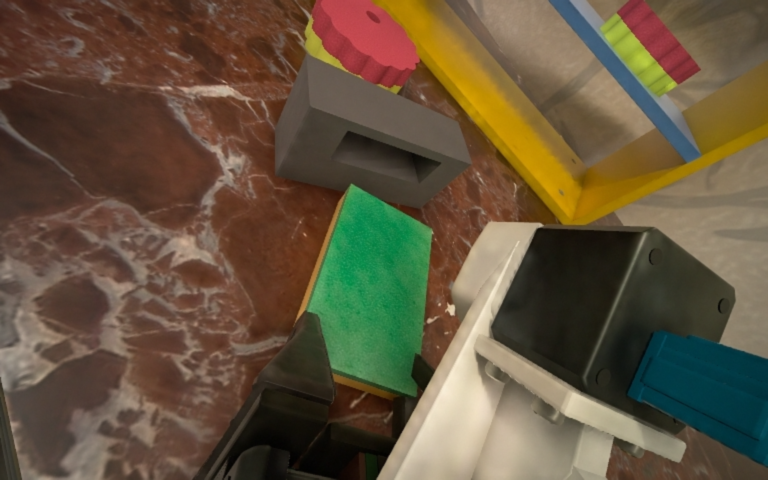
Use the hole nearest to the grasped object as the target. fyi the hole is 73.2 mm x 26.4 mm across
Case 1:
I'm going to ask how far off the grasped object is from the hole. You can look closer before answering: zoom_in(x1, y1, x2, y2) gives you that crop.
zoom_in(210, 80, 600, 470)
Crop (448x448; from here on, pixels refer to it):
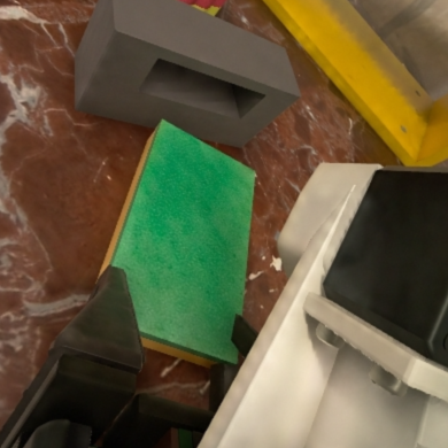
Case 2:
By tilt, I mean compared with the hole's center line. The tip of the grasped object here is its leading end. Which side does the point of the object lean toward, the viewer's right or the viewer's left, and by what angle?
The viewer's right, 16°
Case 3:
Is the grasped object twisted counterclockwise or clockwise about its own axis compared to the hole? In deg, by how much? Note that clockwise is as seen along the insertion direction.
1° counterclockwise
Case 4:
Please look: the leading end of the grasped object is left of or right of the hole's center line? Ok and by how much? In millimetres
8.4 mm left
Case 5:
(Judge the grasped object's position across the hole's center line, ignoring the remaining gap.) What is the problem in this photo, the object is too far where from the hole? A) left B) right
A
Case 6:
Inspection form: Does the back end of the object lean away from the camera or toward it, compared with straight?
The back end leans 15° toward the camera.
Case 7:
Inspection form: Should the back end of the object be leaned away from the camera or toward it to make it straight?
The back end should be leaned 15° away from the camera.
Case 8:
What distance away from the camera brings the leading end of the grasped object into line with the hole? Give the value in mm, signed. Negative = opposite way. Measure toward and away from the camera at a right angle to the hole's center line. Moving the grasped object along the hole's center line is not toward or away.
-32.7
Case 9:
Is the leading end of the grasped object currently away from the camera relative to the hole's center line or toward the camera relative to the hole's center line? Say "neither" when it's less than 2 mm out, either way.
Away
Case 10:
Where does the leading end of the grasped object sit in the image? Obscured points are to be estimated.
[202, 155]
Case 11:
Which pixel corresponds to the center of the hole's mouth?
[204, 93]
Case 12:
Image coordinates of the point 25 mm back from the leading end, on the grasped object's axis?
[195, 185]
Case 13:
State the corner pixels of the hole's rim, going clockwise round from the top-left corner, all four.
[158, 57], [266, 94], [240, 119], [136, 90]
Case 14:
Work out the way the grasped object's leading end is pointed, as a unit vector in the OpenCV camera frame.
[0.16, -0.77, 0.62]
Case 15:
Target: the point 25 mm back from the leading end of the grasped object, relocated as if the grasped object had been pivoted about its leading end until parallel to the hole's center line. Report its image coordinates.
[208, 190]
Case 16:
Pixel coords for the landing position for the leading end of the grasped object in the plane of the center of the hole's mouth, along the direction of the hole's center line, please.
[197, 127]
